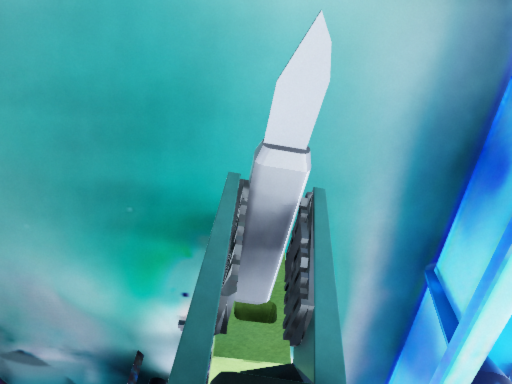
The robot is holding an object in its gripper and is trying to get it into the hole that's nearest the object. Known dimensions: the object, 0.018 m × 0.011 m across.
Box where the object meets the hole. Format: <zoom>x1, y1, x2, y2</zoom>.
<zoom>90, 104, 370, 384</zoom>
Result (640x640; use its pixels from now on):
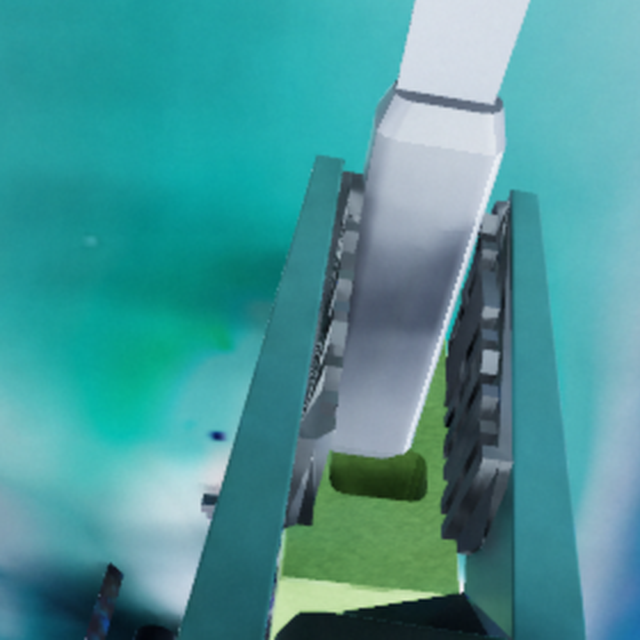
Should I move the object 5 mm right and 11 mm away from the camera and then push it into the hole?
No. Tilt the object's rear end 5 degrees away from the camera, pivoting on its leading end. Then make that move, and slide it straight in.
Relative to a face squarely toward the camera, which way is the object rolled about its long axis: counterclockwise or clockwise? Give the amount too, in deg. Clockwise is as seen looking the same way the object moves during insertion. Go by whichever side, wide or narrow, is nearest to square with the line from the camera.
9 degrees counterclockwise
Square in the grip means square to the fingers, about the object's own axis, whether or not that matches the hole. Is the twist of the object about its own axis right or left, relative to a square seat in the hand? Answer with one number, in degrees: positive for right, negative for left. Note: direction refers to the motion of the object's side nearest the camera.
2
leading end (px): (359, 436)
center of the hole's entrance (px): (378, 471)
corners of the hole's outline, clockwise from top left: (332, 441), (426, 452), (427, 503), (327, 492)
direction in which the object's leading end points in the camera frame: [-0.17, 0.75, 0.63]
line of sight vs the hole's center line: 40 degrees
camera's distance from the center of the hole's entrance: 20.3 cm
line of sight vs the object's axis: 37 degrees
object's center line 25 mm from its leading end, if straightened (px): (380, 336)
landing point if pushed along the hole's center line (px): (344, 510)
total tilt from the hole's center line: 6 degrees
